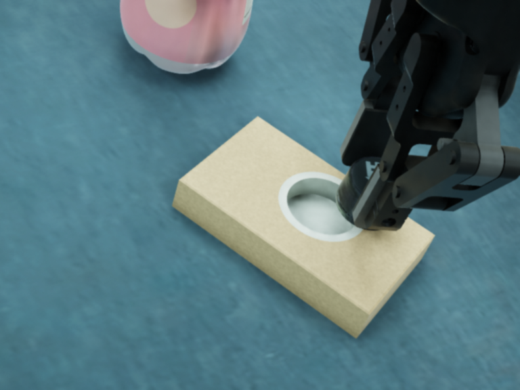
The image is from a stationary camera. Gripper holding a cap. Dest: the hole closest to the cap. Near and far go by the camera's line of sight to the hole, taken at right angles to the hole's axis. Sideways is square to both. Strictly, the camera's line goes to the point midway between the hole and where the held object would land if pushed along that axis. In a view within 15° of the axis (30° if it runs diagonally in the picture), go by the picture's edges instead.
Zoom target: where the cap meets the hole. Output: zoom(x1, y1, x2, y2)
zoom(260, 100, 490, 330)
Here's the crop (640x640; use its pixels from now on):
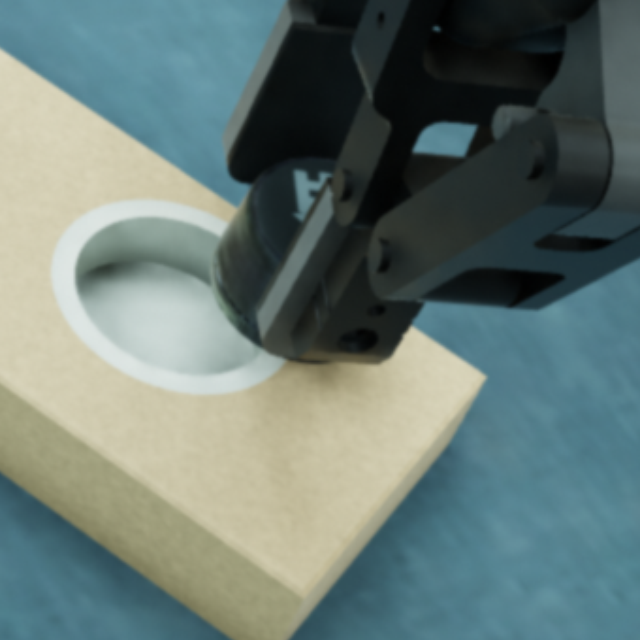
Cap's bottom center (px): (295, 291)
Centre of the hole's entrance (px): (175, 294)
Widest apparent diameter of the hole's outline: 210 px
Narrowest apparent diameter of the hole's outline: 146 px
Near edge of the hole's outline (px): (143, 362)
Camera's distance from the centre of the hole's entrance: 46.2 cm
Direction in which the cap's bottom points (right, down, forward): [-0.25, 0.60, 0.76]
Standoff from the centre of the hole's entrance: 3 mm
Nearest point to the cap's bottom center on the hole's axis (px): (180, 282)
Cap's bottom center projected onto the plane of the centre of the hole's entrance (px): (289, 302)

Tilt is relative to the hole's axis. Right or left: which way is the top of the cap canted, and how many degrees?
Right, 2 degrees

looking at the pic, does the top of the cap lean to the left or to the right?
right

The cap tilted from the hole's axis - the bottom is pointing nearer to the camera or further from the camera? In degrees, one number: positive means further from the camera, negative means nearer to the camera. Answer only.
4

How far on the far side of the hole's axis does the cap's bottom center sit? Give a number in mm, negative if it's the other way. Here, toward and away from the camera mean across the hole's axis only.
10

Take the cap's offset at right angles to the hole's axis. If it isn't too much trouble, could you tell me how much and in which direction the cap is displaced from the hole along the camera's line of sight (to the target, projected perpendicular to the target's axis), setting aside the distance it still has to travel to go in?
10 mm away from the camera
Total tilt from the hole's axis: 5°
